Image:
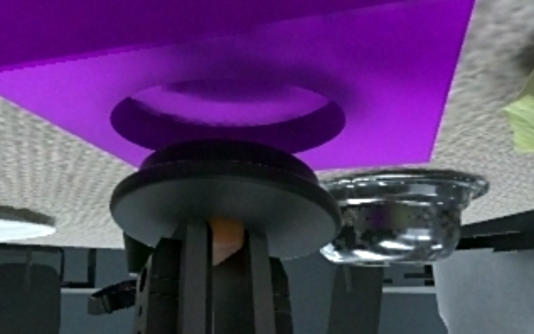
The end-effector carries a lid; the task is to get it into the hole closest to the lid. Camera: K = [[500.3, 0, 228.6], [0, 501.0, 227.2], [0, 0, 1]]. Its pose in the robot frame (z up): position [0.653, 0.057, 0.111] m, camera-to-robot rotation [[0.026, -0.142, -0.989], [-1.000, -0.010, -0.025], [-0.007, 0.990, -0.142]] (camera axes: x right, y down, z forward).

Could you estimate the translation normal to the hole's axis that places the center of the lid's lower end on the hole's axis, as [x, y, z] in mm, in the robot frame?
[0.8, 0.2, 0.0]
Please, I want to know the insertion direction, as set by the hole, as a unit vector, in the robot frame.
[0.00, 0.00, -1.00]
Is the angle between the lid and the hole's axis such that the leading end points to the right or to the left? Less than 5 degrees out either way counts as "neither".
neither
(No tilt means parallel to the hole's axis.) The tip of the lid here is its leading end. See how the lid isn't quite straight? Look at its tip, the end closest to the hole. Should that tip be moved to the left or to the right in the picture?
Left
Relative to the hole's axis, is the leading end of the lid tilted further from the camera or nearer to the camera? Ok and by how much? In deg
13 degrees further
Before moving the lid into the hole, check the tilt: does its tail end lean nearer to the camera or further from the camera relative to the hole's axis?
Nearer
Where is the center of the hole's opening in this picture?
[227, 128]
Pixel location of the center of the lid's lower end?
[228, 185]
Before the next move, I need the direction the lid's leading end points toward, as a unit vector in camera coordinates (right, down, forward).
[0.07, -0.93, 0.36]
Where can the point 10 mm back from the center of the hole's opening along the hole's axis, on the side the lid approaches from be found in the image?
[227, 164]
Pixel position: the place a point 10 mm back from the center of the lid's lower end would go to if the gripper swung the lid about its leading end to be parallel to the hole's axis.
[228, 222]
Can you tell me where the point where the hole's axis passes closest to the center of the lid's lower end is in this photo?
[227, 184]
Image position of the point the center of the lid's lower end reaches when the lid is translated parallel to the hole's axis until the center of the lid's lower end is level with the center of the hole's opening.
[228, 129]
